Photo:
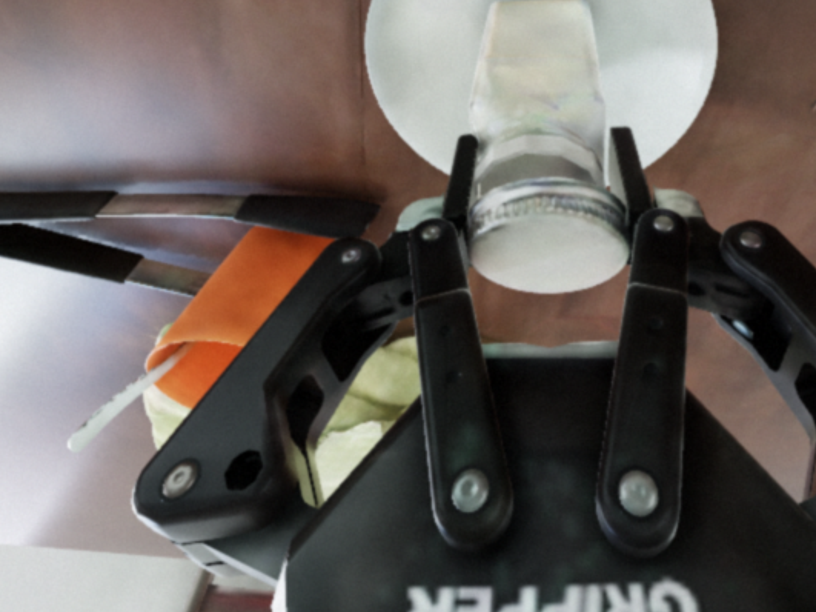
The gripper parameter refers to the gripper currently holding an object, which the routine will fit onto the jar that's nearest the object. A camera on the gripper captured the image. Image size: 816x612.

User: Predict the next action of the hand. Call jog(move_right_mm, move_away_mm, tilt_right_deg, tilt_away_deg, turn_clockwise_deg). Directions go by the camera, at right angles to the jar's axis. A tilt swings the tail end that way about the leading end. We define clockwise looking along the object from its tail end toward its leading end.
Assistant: jog(-2.7, -1.6, 0, -11, 0)
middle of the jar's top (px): (538, 201)
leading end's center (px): (548, 224)
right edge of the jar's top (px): (605, 201)
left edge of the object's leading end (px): (467, 224)
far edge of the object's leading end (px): (547, 264)
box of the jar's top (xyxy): [471, 149, 605, 246]
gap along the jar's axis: 7.3 mm
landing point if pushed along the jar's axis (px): (547, 205)
